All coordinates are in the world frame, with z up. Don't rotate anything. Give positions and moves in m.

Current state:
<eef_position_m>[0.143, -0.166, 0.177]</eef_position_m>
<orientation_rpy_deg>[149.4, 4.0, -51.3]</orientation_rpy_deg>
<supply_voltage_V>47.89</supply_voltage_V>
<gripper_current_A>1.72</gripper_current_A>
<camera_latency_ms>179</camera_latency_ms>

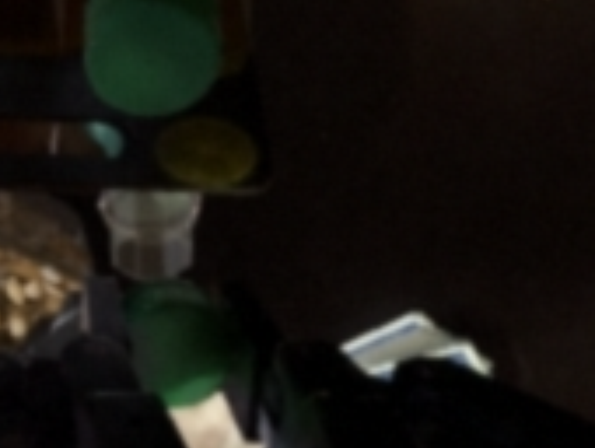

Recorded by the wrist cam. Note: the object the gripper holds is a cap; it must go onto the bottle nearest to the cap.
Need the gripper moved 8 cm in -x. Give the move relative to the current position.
[-0.080, 0.000, 0.000]
